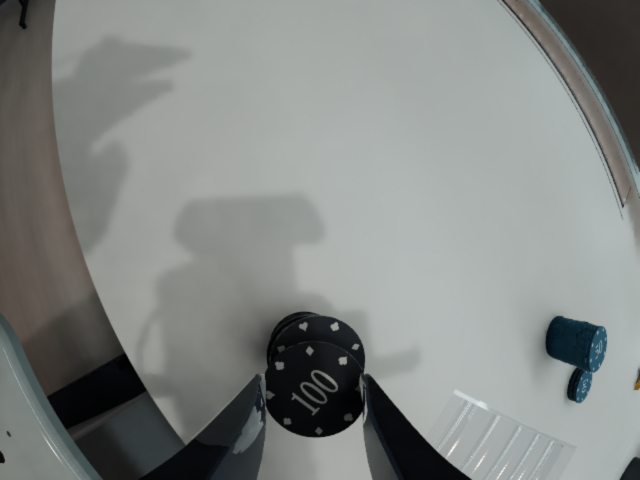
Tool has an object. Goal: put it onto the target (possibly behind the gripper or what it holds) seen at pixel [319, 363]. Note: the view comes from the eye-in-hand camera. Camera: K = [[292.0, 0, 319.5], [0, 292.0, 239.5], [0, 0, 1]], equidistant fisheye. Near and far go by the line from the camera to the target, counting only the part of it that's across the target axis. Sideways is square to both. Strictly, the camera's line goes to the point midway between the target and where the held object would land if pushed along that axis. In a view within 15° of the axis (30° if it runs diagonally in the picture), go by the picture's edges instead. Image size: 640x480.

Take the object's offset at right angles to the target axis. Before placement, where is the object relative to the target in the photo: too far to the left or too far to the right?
It's too far to the left.
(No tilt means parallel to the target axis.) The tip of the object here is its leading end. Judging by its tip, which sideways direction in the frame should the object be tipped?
Left
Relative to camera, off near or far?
Far
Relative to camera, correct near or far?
Near
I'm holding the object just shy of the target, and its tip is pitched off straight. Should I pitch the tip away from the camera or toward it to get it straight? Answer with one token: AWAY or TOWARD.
TOWARD
